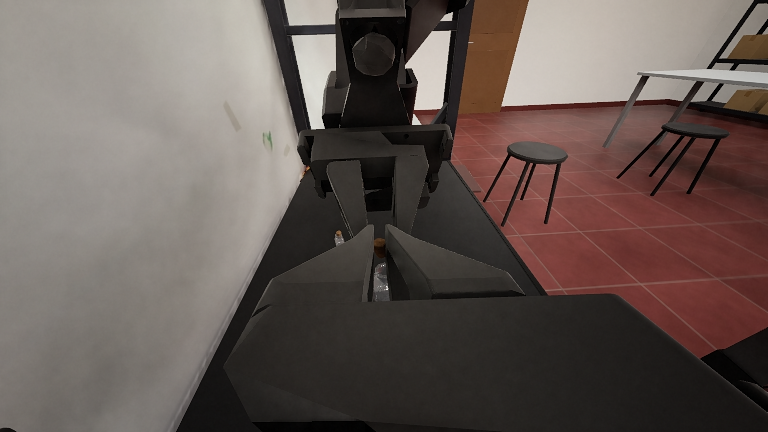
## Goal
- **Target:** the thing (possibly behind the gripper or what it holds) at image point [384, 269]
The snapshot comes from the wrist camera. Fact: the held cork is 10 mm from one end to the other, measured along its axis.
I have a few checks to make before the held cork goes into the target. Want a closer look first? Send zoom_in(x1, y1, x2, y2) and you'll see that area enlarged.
zoom_in(310, 210, 410, 310)
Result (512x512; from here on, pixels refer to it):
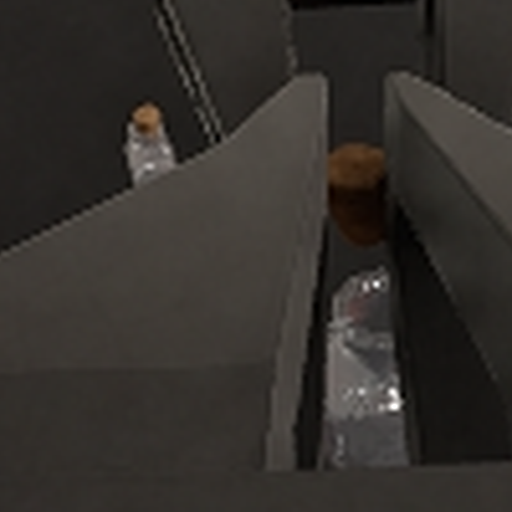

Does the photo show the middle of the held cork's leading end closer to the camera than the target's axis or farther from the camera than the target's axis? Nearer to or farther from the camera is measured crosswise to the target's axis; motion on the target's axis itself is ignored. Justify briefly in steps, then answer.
Bottom at (367, 234), target at (380, 305)
Gap along the axis ≈ 4.0 mm
Pushed straight in, it lands at (368, 259)
Its miss has a component of 46.3 px farther from the camera
Scale that way ≈ 7.15 px/mm
Offset = 46.3 / 7.15 = 6.5 mm
Answer: farther

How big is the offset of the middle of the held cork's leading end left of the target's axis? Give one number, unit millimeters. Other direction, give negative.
1.1

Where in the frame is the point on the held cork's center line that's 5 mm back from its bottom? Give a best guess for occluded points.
(359, 200)

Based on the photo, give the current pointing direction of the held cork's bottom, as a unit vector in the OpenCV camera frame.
[0.15, 0.83, 0.53]

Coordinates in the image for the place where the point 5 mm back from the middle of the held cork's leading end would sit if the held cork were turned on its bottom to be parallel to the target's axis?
(365, 201)

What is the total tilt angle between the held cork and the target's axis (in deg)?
8 degrees
